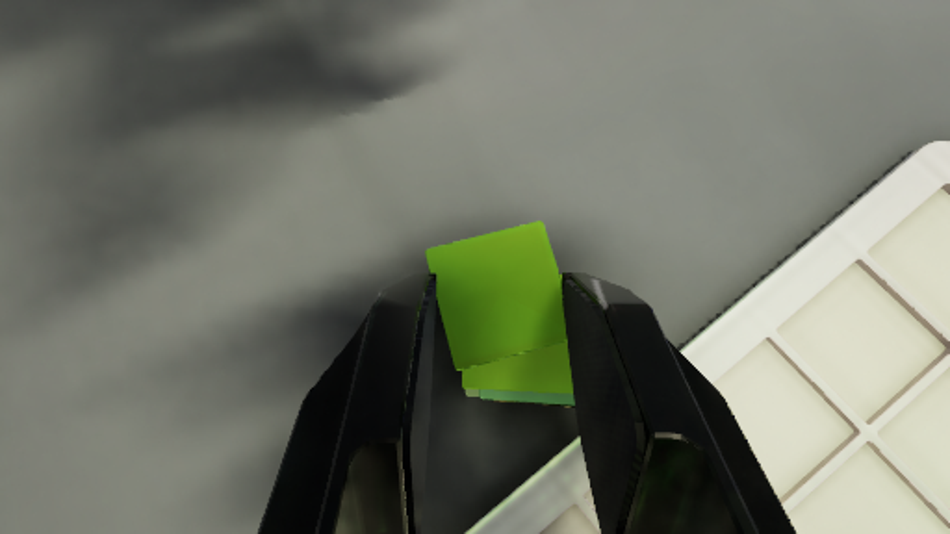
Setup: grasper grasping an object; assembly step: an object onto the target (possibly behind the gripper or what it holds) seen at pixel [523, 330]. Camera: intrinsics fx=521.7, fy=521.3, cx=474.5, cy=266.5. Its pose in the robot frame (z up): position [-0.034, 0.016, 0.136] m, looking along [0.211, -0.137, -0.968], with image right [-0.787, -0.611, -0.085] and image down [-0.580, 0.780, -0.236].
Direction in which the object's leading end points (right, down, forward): [-0.03, 0.23, 0.97]
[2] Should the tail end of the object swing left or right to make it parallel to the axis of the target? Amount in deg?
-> Unclear from this view: somewhere between 28° left and 2° right. I'd look again from closer, or from another side.
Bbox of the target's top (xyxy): [461, 271, 584, 394]
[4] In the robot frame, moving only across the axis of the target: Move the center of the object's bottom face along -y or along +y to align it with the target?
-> +y
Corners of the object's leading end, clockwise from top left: (425, 253), (540, 224), (576, 338), (455, 372)
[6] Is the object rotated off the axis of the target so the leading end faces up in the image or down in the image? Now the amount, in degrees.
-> Unclear from this view: probably between 10° up and 20° down. A closer look or another angle would help.
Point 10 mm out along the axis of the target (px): (523, 325)
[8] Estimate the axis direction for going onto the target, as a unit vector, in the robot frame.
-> [0.00, 0.00, -1.00]
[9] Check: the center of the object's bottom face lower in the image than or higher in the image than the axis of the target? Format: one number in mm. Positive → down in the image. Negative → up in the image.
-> -7.0
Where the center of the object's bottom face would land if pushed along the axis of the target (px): (500, 300)
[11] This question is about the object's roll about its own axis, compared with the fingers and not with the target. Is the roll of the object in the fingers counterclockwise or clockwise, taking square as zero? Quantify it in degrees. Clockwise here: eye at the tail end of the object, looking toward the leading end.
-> Counterclockwise, 17°
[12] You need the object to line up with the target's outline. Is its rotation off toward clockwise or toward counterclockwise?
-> It's off toward counterclockwise.
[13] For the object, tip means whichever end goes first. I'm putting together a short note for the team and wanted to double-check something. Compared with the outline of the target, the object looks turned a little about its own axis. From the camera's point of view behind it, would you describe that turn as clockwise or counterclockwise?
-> Counterclockwise
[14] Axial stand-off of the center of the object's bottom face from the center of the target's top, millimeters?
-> Unclear when looking along the axis: about 0 to 12 mm. A side view would settle it.
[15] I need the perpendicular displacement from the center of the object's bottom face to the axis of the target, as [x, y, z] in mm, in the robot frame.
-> [-8.2, 2.5, 0.0]
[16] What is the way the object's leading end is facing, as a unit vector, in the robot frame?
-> [0.10, 0.06, -0.99]
